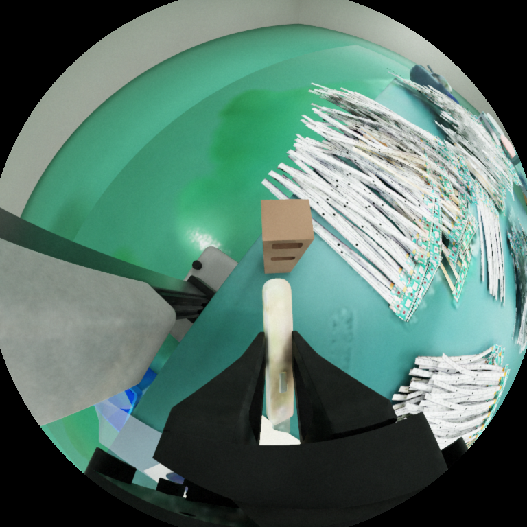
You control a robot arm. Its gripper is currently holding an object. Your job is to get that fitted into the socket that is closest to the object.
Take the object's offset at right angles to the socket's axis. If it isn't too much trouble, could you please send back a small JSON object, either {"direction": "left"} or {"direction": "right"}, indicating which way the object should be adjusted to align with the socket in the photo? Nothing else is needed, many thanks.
{"direction": "right"}
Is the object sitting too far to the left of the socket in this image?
Yes
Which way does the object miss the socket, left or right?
left
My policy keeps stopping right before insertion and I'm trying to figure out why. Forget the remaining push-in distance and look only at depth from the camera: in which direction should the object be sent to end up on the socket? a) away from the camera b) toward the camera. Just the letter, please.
b
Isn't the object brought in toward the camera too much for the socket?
No
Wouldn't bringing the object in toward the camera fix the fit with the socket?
Yes
